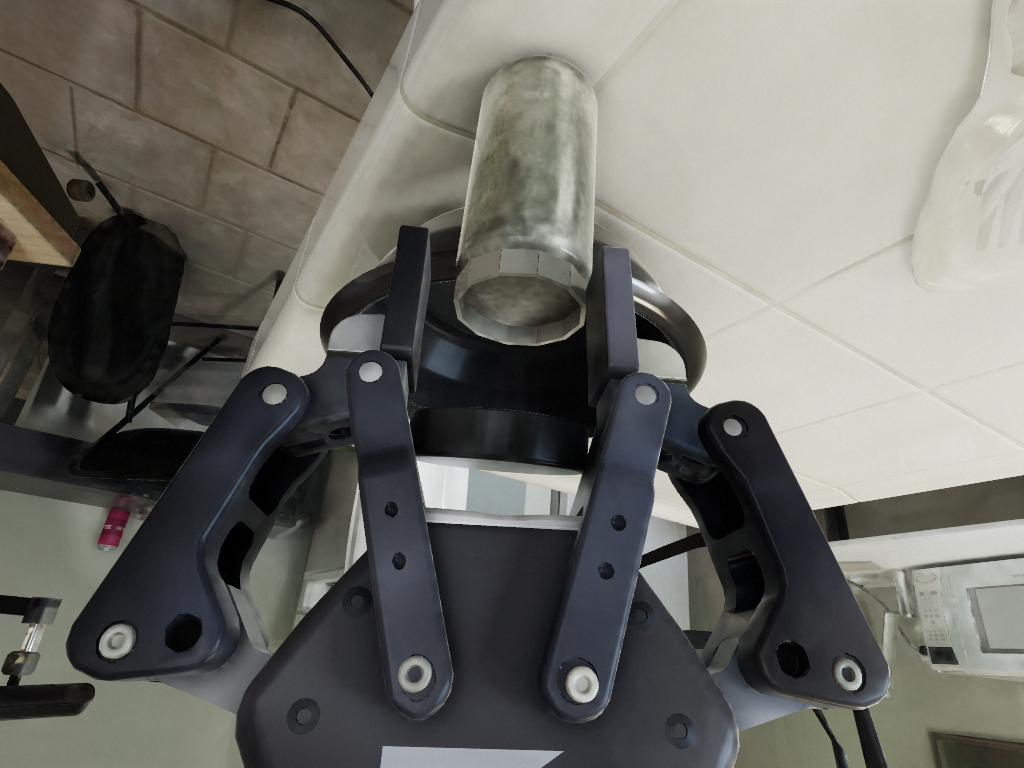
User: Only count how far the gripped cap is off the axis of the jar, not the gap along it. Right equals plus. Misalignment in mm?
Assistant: -2.5 mm
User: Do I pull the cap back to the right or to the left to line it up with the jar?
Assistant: right
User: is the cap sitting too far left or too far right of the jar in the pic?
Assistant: too far left
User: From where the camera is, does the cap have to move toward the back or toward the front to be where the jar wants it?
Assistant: back
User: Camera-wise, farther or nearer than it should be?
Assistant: Nearer
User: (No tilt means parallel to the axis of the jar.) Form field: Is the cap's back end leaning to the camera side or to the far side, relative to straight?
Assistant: The back end leans 14° to the far side.
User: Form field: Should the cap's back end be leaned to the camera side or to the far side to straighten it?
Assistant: The back end should be leaned 14° to the camera side.
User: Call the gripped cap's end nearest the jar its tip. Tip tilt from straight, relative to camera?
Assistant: 14° toward the camera.
